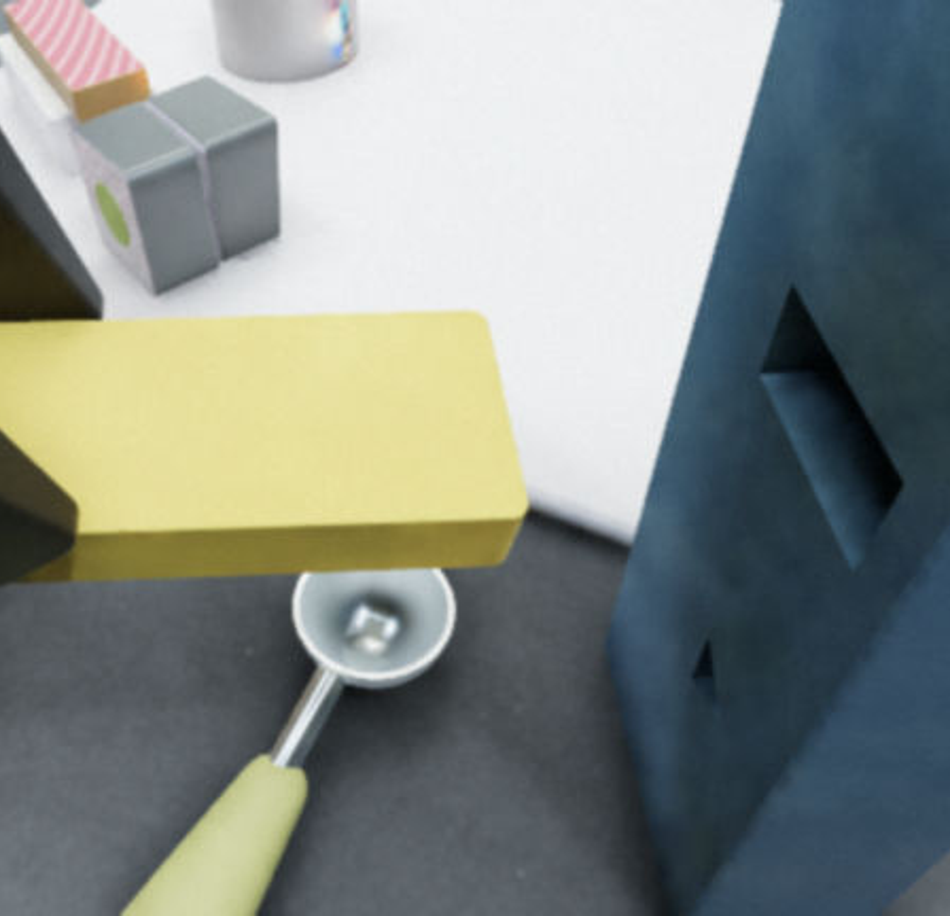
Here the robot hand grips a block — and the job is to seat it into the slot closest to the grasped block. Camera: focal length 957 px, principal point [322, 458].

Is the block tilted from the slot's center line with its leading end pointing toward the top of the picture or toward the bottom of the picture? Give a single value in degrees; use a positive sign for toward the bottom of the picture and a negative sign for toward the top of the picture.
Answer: 1
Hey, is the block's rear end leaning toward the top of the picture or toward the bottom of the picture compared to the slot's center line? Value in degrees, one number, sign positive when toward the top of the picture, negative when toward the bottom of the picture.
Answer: 1
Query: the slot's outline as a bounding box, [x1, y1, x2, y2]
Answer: [759, 282, 904, 572]
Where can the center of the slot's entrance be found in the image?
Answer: [821, 420]
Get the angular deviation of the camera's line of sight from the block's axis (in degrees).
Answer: 76 degrees
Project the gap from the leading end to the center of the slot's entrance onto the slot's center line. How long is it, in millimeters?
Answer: 32 mm
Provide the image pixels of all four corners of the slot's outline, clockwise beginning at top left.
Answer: [792, 282], [904, 484], [852, 572], [759, 374]
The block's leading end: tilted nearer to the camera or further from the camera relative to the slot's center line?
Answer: Further
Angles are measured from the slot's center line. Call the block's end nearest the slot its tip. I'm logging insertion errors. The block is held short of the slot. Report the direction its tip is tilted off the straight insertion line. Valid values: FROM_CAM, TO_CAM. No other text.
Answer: FROM_CAM
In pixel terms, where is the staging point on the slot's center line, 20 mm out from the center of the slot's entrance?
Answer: [618, 432]
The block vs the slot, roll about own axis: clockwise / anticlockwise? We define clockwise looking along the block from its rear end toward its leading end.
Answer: Clockwise
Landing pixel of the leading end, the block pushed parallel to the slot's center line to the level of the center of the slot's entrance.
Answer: [821, 416]
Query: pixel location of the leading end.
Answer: [500, 434]
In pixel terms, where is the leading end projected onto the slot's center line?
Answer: [500, 439]
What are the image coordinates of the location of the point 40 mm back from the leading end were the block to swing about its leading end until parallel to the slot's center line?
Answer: [109, 456]
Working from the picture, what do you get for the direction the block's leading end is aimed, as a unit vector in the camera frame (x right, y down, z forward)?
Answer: [1.00, -0.04, 0.06]
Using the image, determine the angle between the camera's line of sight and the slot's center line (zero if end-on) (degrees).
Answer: 65 degrees
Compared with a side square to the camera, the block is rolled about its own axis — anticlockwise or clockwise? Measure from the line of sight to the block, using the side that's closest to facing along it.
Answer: Anticlockwise
